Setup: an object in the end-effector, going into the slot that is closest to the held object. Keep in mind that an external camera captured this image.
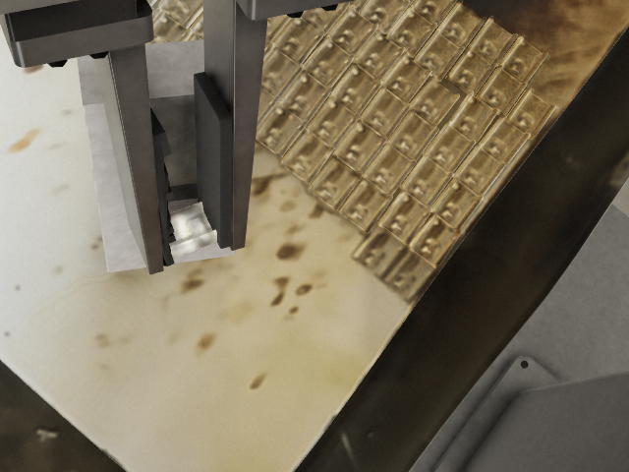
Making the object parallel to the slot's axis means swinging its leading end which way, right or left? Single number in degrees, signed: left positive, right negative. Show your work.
Leading end at (178, 214)
10 mm back along its center line: (190, 239)
If it were straight, that would be at (183, 241)
The difference has a component of 6.7 px right
At about 3.69 px/mm, that's 6.7 / 3.69 = 1.8 mm
Its rear end leans asin(1.8 / 10) = 10° that way, so its leading end points left
So: -10

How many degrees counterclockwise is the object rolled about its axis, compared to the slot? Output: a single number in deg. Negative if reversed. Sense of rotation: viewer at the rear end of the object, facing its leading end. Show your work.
Across its leading end, its midline runs from (151, 224) to (204, 204)
Matched to the slot, that would run from (151, 221) to (205, 207)
So it's rolled about 9° counterclockwise
So: +9

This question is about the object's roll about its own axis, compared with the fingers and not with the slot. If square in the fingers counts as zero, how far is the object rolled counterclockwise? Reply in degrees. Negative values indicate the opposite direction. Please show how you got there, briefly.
Across its leading end, its midline runs from (151, 224) to (204, 204)
Square in the fingers, that would run from (151, 221) to (205, 206)
So it's rolled about 8° counterclockwise
So: +8

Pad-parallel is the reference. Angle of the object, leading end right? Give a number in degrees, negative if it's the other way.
0

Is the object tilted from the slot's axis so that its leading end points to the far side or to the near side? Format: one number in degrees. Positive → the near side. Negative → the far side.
-1
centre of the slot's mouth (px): (174, 193)
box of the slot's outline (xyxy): [142, 182, 204, 204]
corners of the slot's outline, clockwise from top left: (142, 189), (204, 182), (204, 197), (143, 204)
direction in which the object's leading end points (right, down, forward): [-0.41, -0.70, 0.58]
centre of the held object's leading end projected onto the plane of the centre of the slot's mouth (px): (174, 193)
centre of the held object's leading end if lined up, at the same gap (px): (178, 214)
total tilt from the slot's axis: 10°
